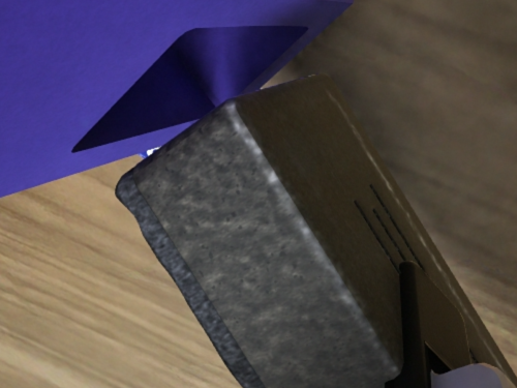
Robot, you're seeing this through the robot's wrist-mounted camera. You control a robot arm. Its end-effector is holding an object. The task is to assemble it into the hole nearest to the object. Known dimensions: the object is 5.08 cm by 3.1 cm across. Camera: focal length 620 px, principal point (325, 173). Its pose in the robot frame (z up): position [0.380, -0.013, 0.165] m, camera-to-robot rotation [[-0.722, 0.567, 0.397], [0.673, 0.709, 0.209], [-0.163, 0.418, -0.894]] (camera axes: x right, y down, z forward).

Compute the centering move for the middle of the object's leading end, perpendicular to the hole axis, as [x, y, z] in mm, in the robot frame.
[-2.8, -1.1, 4.0]

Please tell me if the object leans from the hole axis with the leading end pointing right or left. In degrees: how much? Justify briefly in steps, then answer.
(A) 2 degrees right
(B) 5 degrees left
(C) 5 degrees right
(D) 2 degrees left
Leading end at (231, 117)
50 mm back along its center line: (361, 324)
If it were straight, that would be at (382, 314)
The difference has a component of 22.8 px left
At about 4.93 px/mm, that's 22.8 / 4.93 = 4.6 mm
Its tail end leans asin(4.6 / 50) = 5° that way, so its leading end points right
Final answer: C

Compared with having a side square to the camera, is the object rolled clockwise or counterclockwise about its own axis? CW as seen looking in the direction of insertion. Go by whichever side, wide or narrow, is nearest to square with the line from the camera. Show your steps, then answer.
Across its leading end, its midline runs from (180, 153) to (286, 78)
Square to the camera, that would run from (168, 156) to (293, 79)
So it's rolled about 28° counterclockwise
Final answer: Counterclockwise

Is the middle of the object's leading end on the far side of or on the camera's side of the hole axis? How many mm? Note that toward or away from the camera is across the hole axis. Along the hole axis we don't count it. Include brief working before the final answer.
Leading end at (231, 117), hole at (207, 81)
Gap along the axis ≈ 7.6 mm
Pushed straight in, it lands at (208, 88)
Its miss has a component of 6.4 px away from the camera
Scale that way ≈ 1.28 px/mm
Offset = 6.4 / 1.28 = 5.0 mm
Final answer: 5.0 mm to the far side

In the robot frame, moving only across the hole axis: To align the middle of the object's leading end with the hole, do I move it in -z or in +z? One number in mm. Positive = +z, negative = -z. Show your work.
Move right ≈ 0.6 mm, along [-0.89, 0.12, -0.44]
Move away from the camera ≈ -5.0 mm, along [0.45, 0.23, -0.86]
z: 0.6 × -0.44 + -5.0 × -0.86 = 4.0 mm
Final answer: 4.0

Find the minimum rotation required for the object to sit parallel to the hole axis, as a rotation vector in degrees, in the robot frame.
[1, -2, 6]

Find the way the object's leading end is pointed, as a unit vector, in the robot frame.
[-0.11, -0.97, -0.23]

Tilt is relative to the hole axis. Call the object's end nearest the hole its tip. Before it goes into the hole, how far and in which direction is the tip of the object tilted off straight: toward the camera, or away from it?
4° toward the camera

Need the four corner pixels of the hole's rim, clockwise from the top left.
(189, 26), (313, 25), (217, 113), (64, 156)

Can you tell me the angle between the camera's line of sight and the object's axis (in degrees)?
83

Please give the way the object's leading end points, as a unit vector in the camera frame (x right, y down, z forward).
[-0.53, -0.85, -0.04]
